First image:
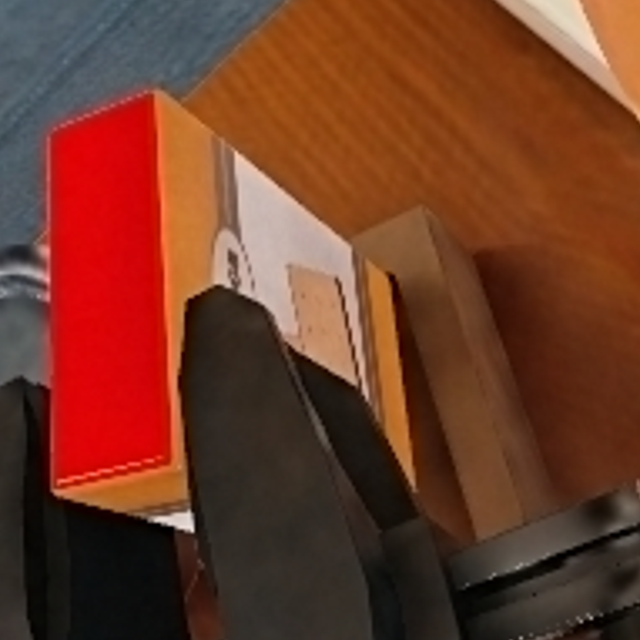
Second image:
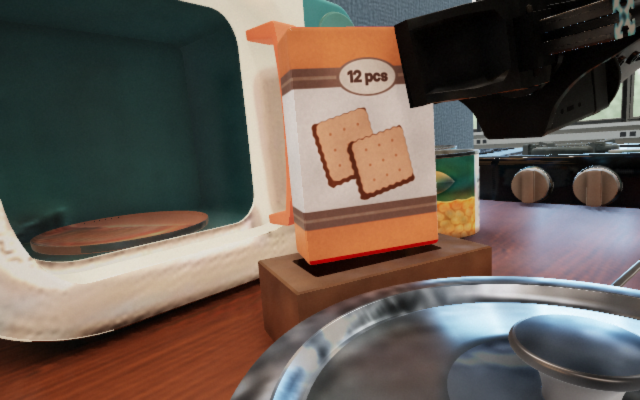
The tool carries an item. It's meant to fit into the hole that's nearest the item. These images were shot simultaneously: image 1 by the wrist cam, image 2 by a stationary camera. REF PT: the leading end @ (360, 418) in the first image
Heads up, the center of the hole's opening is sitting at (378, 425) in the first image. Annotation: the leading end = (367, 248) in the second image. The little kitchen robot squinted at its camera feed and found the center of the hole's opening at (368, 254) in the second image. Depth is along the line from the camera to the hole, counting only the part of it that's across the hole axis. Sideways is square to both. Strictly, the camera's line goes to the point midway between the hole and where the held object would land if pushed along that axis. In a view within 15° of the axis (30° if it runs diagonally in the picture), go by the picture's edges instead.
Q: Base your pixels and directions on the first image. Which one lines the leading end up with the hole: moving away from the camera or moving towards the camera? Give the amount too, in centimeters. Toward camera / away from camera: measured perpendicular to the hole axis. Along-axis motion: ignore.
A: 0.21 cm towards
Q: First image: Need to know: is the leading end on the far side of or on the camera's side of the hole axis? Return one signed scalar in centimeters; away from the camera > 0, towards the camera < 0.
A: 0.21
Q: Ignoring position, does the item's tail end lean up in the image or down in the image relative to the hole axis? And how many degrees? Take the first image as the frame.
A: 0.6° up
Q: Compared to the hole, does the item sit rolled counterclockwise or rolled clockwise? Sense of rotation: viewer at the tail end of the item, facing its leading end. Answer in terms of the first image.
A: clockwise
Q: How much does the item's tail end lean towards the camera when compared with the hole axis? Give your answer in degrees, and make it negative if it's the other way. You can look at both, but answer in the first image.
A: -0.8
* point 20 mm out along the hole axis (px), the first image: (328, 400)
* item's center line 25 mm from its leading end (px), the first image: (293, 383)
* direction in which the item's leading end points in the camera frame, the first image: [0.49, 0.27, 0.83]
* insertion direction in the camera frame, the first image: [0.48, 0.26, 0.84]
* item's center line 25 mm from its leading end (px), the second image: (362, 178)
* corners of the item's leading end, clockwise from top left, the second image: (296, 253), (414, 233), (439, 243), (309, 267)
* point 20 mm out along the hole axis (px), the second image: (365, 200)
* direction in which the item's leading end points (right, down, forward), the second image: [0.08, 0.98, 0.16]
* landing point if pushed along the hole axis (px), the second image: (367, 256)
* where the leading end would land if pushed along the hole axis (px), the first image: (367, 422)
